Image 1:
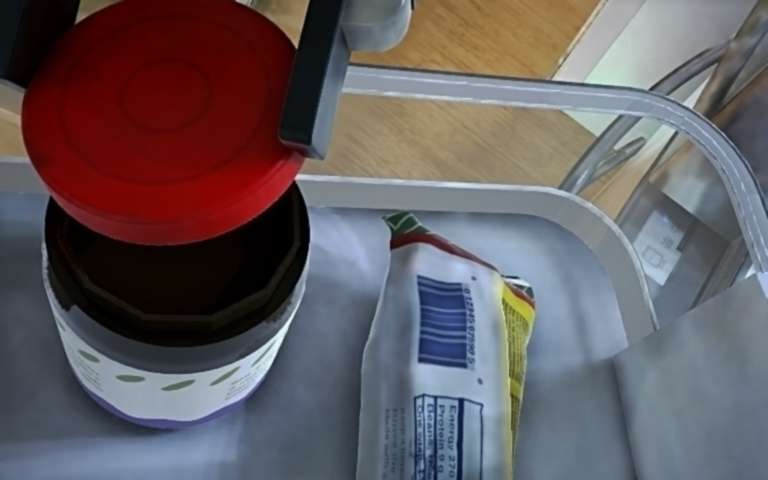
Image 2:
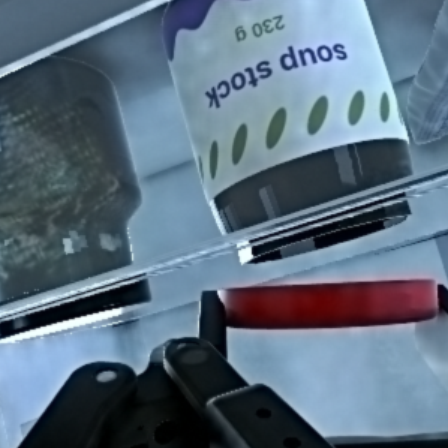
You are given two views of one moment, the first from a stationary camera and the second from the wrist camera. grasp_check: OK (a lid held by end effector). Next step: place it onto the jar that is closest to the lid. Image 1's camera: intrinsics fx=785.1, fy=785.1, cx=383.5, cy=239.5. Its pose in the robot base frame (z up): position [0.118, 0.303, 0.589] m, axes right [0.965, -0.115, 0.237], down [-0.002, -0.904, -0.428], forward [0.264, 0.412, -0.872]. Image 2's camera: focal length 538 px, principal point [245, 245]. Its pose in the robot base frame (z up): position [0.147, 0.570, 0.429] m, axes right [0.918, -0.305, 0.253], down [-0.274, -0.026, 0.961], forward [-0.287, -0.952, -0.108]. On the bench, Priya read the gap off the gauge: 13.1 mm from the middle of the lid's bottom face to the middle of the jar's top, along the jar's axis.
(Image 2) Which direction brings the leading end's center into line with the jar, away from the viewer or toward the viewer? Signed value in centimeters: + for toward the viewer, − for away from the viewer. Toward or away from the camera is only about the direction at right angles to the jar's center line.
-1.56
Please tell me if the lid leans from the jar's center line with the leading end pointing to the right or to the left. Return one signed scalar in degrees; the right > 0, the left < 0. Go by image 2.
12.1
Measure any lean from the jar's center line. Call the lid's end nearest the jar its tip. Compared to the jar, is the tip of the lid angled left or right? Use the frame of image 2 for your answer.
Right.
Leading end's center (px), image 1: [176, 123]
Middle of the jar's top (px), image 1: [183, 210]
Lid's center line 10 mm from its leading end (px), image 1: [167, 97]
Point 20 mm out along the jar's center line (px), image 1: [184, 168]
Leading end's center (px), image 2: [323, 284]
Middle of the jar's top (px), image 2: [326, 242]
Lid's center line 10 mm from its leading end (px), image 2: [325, 317]
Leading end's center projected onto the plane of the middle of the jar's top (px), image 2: [312, 241]
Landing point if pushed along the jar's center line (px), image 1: [176, 153]
